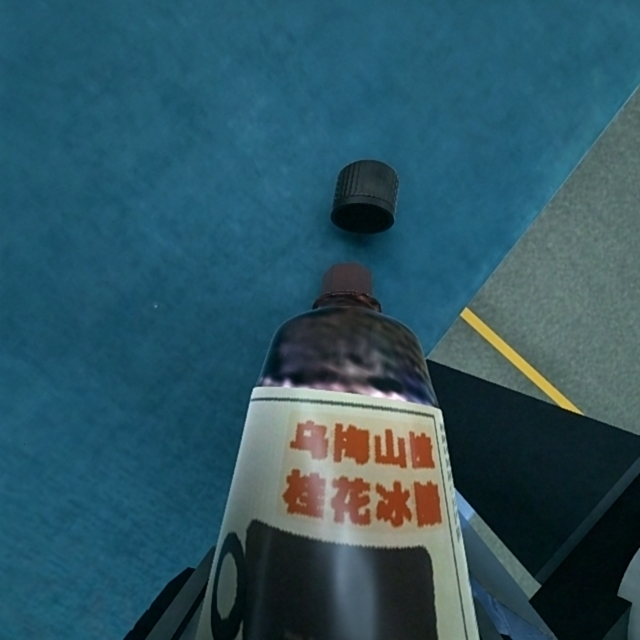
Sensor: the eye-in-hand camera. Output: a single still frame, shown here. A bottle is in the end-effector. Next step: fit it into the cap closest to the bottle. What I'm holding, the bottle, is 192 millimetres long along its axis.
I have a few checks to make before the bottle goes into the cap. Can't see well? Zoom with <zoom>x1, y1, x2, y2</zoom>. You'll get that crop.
<zoom>170, 110, 530, 470</zoom>
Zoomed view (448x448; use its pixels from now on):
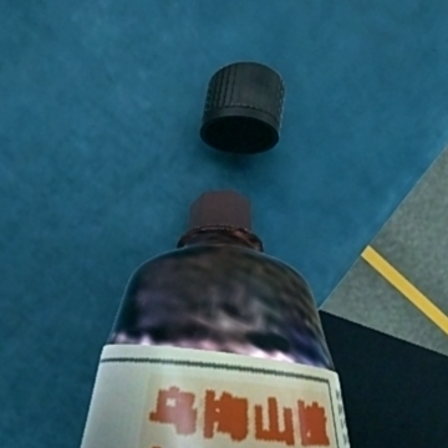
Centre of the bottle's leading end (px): (221, 211)
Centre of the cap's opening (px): (238, 137)
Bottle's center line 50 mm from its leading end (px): (216, 337)
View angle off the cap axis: 62.8 degrees
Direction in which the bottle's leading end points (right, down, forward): [0.09, -0.88, 0.46]
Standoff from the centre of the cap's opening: 29.1 mm
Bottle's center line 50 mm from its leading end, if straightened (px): (202, 333)
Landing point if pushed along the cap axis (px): (231, 139)

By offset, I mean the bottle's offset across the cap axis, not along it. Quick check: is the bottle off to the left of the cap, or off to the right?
It's off to the left.

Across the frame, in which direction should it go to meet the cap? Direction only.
right

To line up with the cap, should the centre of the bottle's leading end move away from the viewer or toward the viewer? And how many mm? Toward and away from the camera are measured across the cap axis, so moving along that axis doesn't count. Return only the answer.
Toward, 1.9 mm

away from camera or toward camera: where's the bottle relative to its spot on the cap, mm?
away from camera, 1.9 mm

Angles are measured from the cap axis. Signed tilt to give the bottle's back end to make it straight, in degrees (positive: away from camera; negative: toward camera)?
+26.7°

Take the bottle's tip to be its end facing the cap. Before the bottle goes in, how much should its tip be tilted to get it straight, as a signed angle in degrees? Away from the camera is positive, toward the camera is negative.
-26.7°

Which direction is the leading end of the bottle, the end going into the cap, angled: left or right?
left

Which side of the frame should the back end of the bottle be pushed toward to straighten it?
Left
